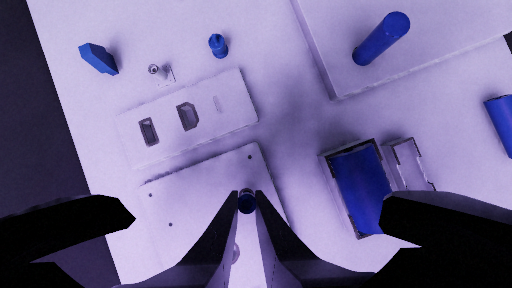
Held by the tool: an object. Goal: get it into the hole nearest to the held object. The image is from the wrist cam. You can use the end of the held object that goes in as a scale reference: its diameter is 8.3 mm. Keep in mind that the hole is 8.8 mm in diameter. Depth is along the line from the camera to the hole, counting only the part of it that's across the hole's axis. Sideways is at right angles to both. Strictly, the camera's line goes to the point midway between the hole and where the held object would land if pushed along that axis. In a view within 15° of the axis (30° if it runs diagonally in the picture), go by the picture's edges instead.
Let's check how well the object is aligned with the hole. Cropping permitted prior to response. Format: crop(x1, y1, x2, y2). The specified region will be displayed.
crop(200, 160, 300, 260)
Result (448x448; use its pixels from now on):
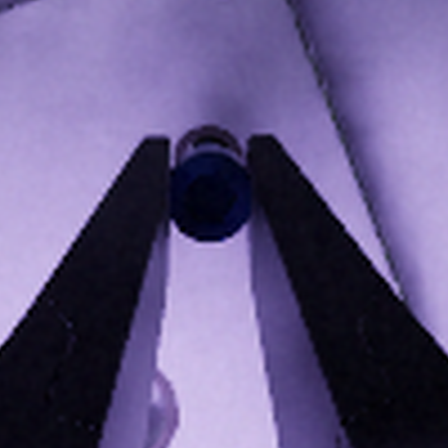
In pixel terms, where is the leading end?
(207, 164)
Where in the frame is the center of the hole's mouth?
(208, 159)
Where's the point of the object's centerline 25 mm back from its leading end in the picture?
(206, 193)
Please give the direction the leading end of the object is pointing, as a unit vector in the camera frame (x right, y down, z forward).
[-0.05, 0.13, 0.99]
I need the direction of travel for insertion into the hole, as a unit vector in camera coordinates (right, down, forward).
[0.05, 0.03, 1.00]
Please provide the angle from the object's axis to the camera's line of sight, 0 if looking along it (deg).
9°
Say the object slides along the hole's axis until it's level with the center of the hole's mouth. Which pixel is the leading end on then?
(210, 156)
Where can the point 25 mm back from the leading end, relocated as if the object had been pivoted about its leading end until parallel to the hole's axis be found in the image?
(189, 211)
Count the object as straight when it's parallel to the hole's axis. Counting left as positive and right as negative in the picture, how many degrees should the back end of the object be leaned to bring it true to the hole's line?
3°
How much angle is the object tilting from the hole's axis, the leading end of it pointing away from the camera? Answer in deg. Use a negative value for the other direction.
8
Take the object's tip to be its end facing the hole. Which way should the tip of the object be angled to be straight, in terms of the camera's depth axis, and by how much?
Toward the camera, 8°
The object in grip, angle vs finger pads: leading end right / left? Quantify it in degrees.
Right, 2°
